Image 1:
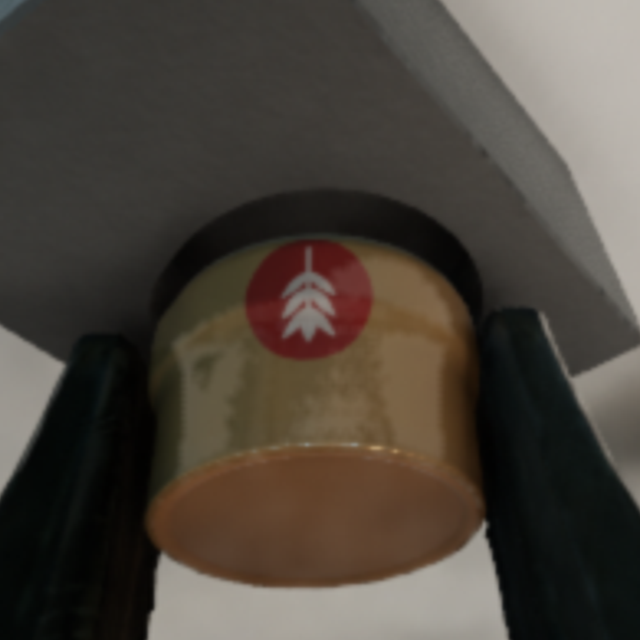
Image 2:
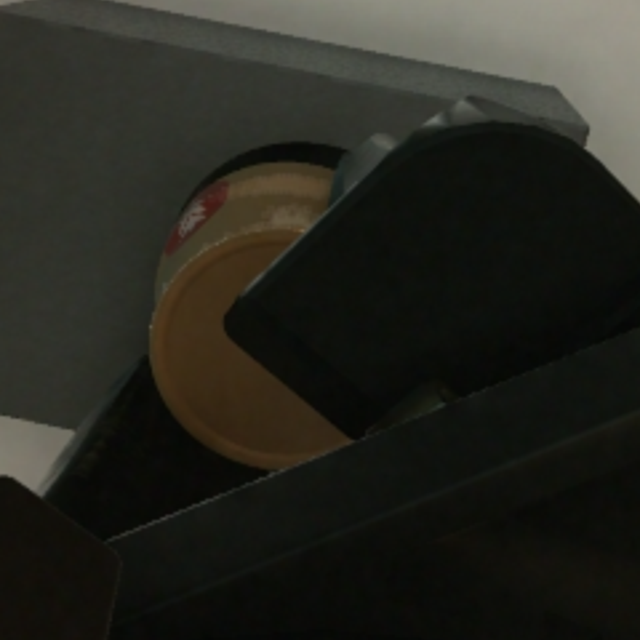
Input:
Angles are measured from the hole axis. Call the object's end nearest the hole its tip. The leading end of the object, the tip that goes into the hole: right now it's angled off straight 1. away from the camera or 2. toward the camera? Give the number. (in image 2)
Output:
2
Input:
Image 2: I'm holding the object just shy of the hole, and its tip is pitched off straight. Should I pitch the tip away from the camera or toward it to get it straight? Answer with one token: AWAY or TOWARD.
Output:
AWAY
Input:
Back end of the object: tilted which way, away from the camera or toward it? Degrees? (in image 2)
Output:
Away from the camera, 3°
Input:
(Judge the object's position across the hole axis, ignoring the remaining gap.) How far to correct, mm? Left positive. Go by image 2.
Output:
-1.6 mm
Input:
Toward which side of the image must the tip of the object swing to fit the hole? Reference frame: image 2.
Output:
Right
